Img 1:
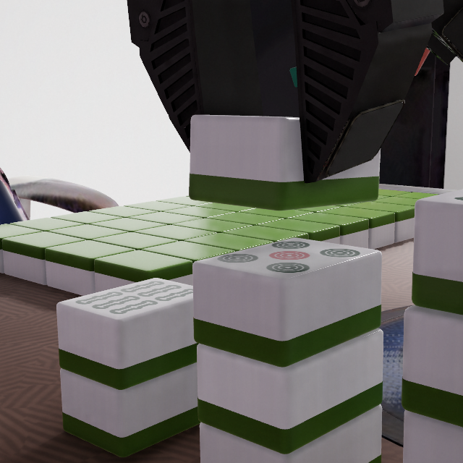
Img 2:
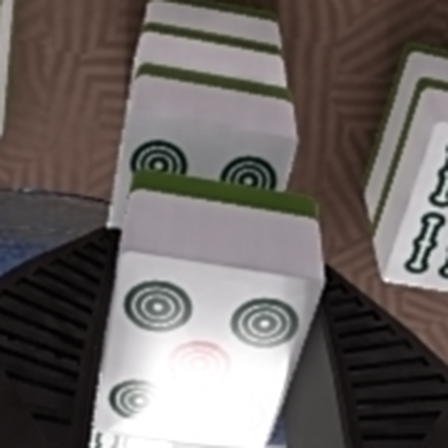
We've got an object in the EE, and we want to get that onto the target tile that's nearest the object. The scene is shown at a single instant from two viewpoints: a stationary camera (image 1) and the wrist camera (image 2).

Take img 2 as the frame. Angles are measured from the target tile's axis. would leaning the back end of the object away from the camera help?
no
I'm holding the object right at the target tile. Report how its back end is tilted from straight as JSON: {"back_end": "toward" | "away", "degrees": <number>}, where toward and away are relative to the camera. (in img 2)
{"back_end": "away", "degrees": 3}
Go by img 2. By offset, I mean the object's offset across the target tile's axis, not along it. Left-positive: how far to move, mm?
2.9 mm
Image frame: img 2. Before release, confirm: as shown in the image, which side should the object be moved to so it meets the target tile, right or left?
Left
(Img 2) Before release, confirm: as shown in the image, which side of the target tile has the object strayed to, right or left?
Right
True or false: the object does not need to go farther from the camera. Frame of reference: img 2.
True
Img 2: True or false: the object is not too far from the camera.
False
